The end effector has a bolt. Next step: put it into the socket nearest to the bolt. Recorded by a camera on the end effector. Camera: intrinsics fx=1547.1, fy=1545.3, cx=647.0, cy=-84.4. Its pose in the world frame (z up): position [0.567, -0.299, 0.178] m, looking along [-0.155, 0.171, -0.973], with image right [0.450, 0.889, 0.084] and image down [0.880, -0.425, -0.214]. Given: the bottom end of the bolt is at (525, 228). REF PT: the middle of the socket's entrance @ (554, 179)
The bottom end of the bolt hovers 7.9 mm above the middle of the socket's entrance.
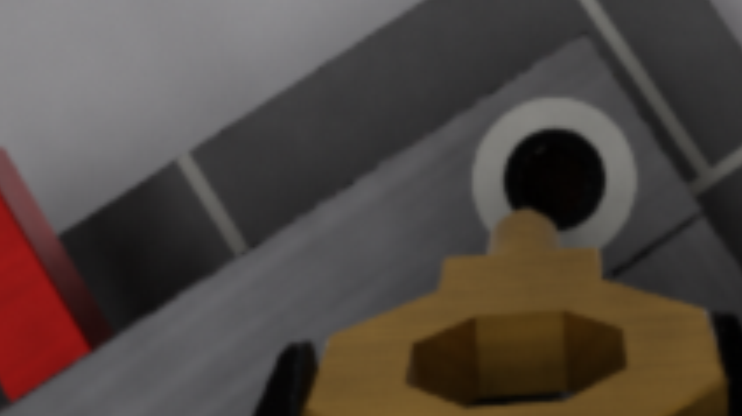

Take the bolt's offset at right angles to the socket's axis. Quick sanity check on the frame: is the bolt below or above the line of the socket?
Below
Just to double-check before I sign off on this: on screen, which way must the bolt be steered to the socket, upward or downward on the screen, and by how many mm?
Upward, 5 mm
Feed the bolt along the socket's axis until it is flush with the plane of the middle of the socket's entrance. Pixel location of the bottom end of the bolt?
(524, 230)
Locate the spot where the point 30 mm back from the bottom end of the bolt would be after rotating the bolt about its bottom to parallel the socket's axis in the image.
(528, 221)
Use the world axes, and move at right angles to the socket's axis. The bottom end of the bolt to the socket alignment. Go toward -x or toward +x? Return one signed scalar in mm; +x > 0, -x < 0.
-3
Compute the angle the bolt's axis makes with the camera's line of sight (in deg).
20°
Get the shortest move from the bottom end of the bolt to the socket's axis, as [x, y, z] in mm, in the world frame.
[-2.9, 4.4, 0.0]
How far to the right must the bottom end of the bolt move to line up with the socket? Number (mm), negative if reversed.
3
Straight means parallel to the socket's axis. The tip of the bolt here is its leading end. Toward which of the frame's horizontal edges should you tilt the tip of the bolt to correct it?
Toward the bottom edge
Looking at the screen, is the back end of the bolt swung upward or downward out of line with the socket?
downward
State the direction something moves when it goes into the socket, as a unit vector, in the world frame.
[0.00, 0.00, -1.00]
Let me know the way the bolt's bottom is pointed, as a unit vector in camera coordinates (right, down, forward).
[-0.07, -0.14, 0.99]
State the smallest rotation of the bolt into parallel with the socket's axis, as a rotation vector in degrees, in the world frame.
[-10, -18, 0]
